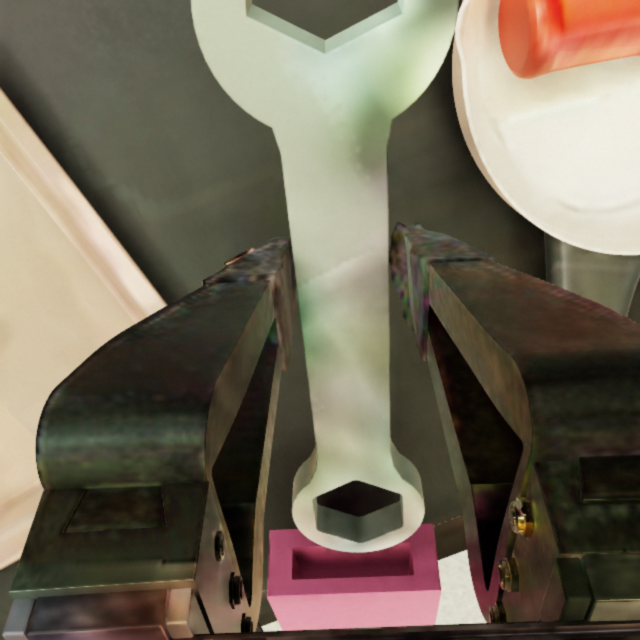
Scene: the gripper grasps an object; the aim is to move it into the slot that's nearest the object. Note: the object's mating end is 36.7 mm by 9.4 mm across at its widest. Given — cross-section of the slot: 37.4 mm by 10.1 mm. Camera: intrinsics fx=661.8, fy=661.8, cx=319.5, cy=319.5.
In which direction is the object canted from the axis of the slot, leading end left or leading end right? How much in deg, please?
left, 1°
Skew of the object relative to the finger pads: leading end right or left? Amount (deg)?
0°
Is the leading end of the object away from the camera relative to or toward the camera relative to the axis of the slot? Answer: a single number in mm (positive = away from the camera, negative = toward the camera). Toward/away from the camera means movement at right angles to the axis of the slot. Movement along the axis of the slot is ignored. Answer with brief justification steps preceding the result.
Leading end at [360, 539], slot at [352, 560]
Gap along the axis ≈ 12.2 mm
Pushed straight in, it lands at [361, 553]
Its miss has a component of 6.0 px away from the camera
Scale that way ≈ 3.22 px/mm
Offset = 6.0 / 3.22 = 1.9 mm
So: 1.9
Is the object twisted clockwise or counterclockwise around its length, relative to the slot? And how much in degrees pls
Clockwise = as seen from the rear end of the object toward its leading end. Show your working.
Across its leading end, its midline runs from [335, 540] to [384, 538]
Matched to the slot, that would run from [335, 540] to [384, 538]
So it's rolled about 0°
So: 0°
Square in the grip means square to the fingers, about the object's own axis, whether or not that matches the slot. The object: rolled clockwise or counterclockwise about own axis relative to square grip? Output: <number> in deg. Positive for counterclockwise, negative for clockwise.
-1
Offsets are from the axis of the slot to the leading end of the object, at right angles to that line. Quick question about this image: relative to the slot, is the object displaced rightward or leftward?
It's displaced rightward.
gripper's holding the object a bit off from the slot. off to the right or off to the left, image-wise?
to the right
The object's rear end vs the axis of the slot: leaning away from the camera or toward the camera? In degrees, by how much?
away, 14°
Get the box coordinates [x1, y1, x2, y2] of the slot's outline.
[291, 542, 414, 579]
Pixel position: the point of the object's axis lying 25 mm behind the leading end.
[357, 484]
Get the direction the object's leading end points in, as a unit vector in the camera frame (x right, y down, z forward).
[0.07, 0.80, 0.60]
